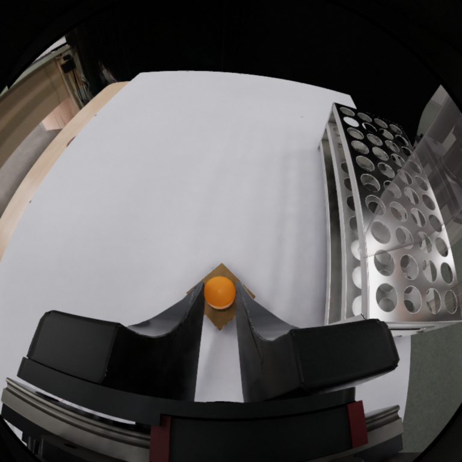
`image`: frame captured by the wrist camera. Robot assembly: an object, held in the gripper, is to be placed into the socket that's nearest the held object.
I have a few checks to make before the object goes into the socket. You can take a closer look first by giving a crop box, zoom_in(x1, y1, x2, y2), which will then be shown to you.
zoom_in(170, 240, 270, 340)
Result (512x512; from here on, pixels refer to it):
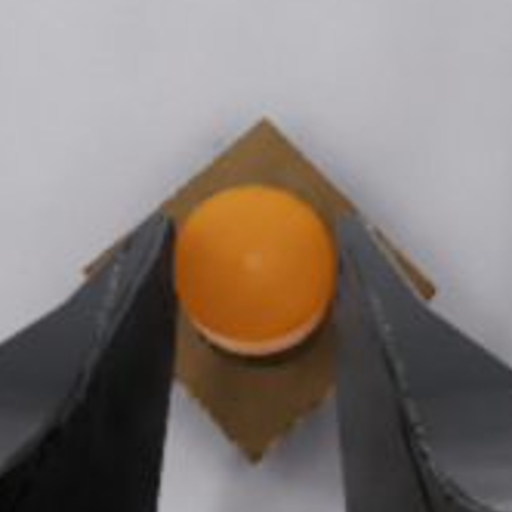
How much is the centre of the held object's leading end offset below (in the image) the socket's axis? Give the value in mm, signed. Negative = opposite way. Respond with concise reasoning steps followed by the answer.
Lower end at (254, 278), socket at (262, 295)
Gap along the axis ≈ 21.0 mm
Pushed straight in, it lands at (256, 308)
Its miss has a component of 14.0 px toward the bottom of the picture
Scale that way ≈ 6.32 px/mm
Offset = 14.0 / 6.32 = 2.2 mm
Answer: 2.2
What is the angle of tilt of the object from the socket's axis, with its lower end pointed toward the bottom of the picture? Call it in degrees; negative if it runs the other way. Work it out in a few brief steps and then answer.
Lower end at (254, 278)
10 mm back along its center line: (252, 262)
If it were straight, that would be at (253, 261)
The difference has a component of 1.1 px toward the bottom of the picture
At about 7.56 px/mm, that's 1.1 / 7.56 = 0.1 mm
Its top leans asin(0.1 / 10) = 1° that way, so its lower end points toward the top of the picture
Answer: -1
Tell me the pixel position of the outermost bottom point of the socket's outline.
(261, 368)
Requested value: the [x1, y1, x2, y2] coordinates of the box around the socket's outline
[188, 224, 337, 367]
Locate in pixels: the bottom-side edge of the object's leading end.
(253, 354)
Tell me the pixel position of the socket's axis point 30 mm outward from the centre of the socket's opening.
(260, 246)
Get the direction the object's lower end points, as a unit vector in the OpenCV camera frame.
[-0.01, 0.47, 0.88]
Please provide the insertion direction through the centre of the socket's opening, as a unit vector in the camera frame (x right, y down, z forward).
[-0.03, 0.49, 0.87]
